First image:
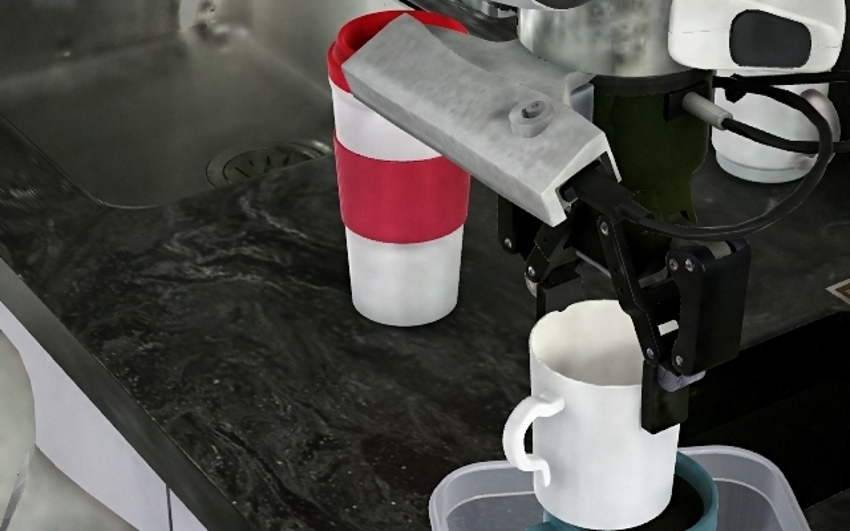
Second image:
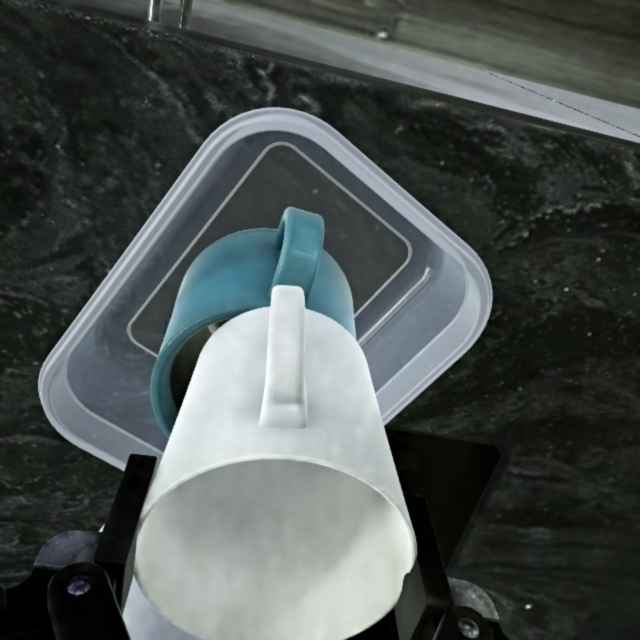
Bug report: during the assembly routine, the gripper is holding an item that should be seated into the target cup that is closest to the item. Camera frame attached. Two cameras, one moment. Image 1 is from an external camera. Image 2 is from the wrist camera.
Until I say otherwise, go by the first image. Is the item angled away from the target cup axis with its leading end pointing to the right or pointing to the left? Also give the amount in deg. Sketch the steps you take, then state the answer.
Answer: Leading end at [602, 487]
50 mm back along its center line: [606, 401]
If it were straight, that would be at [607, 400]
The difference has a component of 0.9 px to the left
At about 2.18 px/mm, that's 0.9 / 2.18 = 0.4 mm
Its tail end leans asin(0.4 / 50) = 0° that way
So: 0°
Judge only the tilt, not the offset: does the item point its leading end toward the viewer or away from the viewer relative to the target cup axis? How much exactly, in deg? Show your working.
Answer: If it were straight, the item would be seen about 53° from end-on
It's seen about 52° from end-on
Its tail end leans 53 - 52 = 1° toward the viewer, so its leading end points away from the viewer
So: 1° away
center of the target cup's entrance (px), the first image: [631, 489]
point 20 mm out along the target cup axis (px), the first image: [634, 455]
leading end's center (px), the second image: [282, 382]
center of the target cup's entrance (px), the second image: [257, 400]
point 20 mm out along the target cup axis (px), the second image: [253, 434]
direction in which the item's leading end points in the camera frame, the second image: [-0.03, -0.47, 0.88]
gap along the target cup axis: 1.2 mm
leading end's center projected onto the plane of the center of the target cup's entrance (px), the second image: [282, 380]
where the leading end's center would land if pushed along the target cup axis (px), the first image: [602, 489]
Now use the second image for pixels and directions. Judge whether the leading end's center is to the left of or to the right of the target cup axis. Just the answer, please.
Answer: right
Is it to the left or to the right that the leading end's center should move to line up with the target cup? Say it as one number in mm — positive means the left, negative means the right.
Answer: 9.2
